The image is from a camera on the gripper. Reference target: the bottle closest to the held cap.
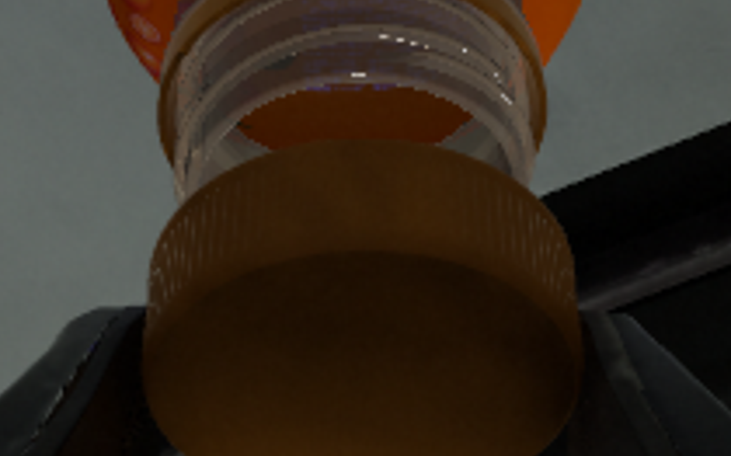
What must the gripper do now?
Move the held cap 3 mm nearer to the camera. Then guide it straight on.
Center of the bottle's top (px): (356, 201)
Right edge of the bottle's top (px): (530, 195)
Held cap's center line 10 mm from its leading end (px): (363, 376)
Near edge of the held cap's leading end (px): (356, 136)
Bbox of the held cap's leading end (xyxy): [148, 137, 573, 415]
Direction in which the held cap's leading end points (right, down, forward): [-0.02, -0.65, 0.76]
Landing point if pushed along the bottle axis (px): (359, 223)
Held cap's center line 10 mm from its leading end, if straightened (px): (365, 376)
